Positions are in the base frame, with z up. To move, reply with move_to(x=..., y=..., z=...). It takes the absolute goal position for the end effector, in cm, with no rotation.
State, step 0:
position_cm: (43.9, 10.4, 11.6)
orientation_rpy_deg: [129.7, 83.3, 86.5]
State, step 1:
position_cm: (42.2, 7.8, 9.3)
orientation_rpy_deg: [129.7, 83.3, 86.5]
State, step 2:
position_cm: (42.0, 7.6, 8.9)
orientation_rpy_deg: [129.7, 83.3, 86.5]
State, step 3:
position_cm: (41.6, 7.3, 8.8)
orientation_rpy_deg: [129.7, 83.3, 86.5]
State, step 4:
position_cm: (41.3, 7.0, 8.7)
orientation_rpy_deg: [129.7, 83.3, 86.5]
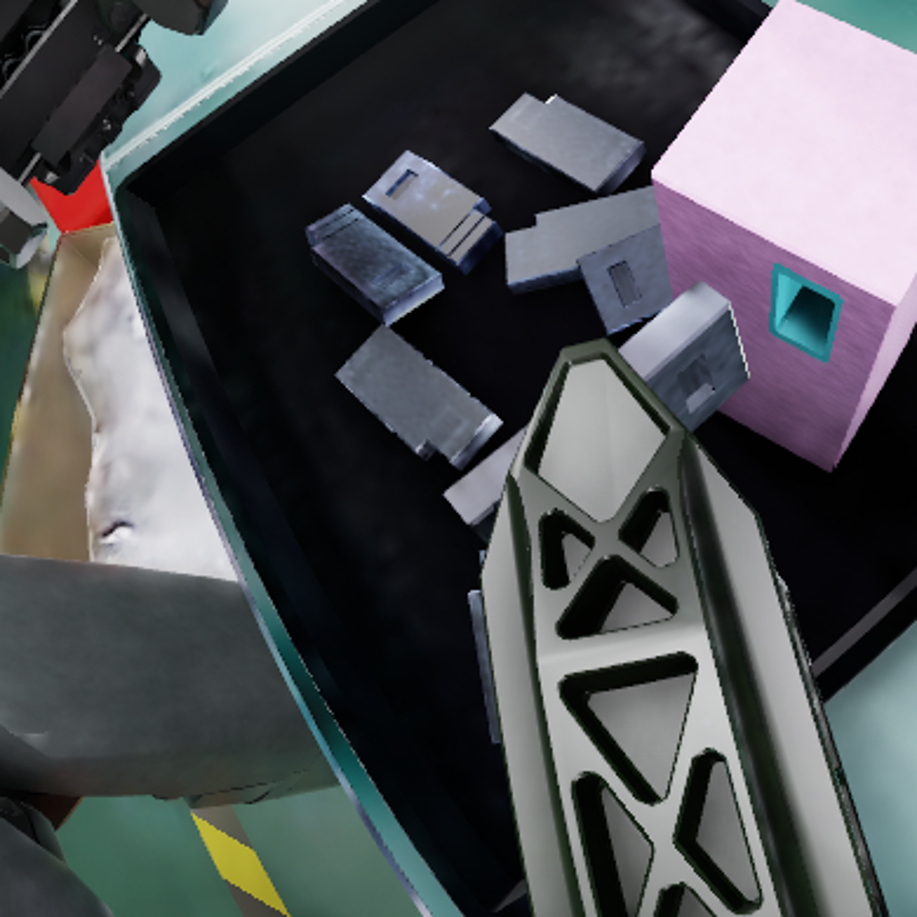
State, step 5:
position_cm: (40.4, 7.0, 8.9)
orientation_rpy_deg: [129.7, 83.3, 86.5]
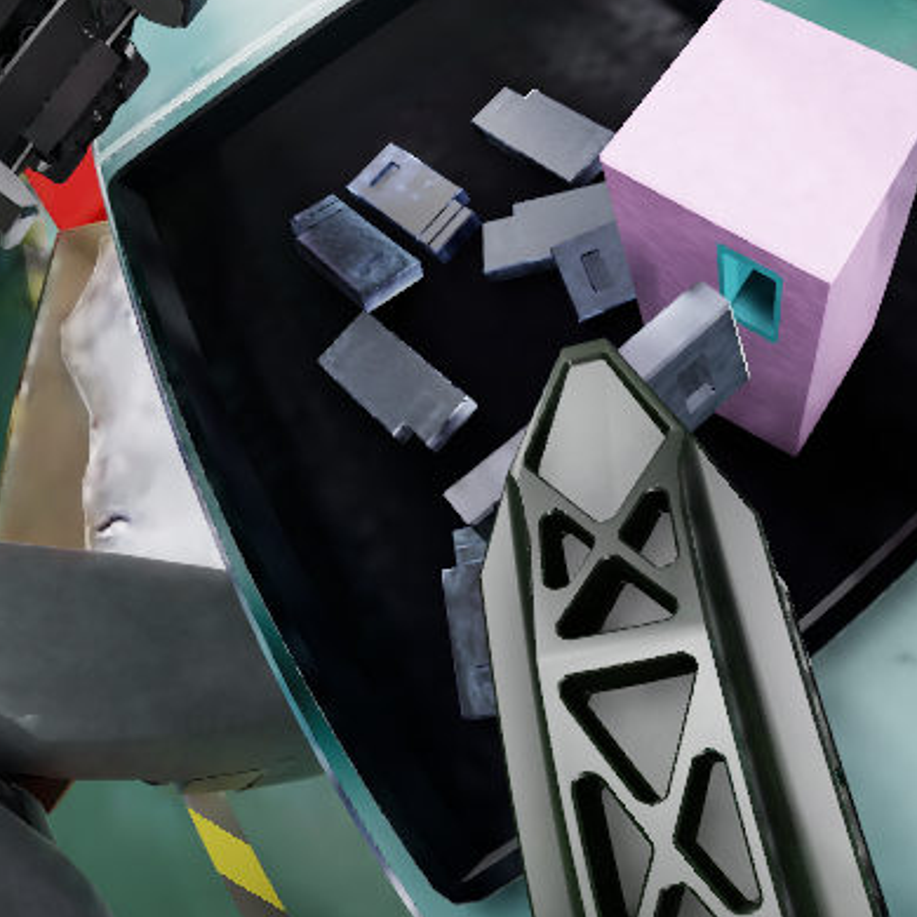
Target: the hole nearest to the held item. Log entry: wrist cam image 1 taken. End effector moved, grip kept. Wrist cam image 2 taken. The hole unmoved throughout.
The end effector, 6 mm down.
move_to(x=40.4, y=7.0, z=8.3)
